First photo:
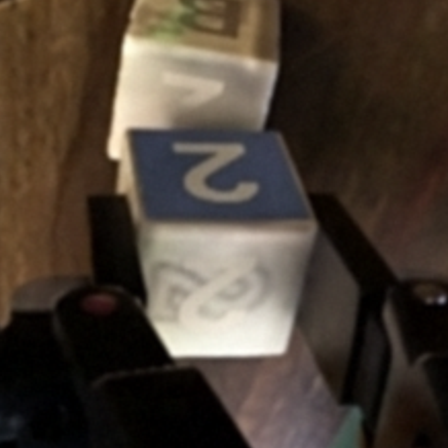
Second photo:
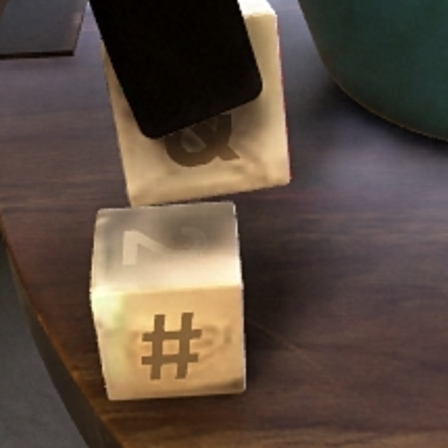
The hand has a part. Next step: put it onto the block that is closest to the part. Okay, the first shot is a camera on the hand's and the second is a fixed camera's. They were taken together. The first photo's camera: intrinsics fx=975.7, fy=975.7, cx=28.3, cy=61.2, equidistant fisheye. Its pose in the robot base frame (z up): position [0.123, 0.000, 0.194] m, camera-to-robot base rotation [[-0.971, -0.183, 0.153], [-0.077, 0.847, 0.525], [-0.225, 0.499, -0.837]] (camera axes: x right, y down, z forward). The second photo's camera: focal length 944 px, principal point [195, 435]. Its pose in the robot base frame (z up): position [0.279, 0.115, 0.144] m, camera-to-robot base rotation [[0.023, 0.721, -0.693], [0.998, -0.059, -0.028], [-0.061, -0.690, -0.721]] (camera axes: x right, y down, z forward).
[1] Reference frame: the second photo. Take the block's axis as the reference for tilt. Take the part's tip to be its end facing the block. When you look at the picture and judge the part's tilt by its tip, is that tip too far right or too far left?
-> The tip is too far right.

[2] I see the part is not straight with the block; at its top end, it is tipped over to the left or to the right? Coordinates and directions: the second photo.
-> It is tipped to the left.
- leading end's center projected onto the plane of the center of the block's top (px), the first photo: [198, 153]
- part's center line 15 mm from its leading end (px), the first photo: [205, 241]
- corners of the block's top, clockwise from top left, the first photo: [125, 34], [279, 63], [247, 186], [106, 159]
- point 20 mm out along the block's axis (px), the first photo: [179, 174]
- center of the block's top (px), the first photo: [189, 113]
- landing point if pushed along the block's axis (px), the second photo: [209, 230]

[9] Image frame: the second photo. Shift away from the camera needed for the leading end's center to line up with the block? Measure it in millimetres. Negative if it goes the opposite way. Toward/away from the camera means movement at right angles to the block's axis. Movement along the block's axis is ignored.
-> -3.2

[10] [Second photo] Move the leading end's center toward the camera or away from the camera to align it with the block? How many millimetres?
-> 3.2 mm toward
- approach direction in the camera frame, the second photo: [0.06, 0.69, 0.72]
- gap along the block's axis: 13.1 mm
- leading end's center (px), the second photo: [205, 173]

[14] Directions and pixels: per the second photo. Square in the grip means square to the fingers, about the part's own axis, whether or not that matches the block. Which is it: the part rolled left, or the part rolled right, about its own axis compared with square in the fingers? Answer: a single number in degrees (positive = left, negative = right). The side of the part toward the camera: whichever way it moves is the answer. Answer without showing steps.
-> 1.2
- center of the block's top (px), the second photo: [165, 243]
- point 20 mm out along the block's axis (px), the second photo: [156, 153]

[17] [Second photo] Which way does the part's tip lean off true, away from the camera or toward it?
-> Toward

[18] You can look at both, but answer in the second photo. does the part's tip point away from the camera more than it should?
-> no
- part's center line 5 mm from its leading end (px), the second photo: [202, 147]
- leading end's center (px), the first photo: [193, 193]

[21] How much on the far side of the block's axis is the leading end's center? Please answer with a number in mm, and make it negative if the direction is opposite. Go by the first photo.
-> 9.2

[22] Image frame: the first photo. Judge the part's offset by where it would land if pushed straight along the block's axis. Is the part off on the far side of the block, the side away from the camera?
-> Yes
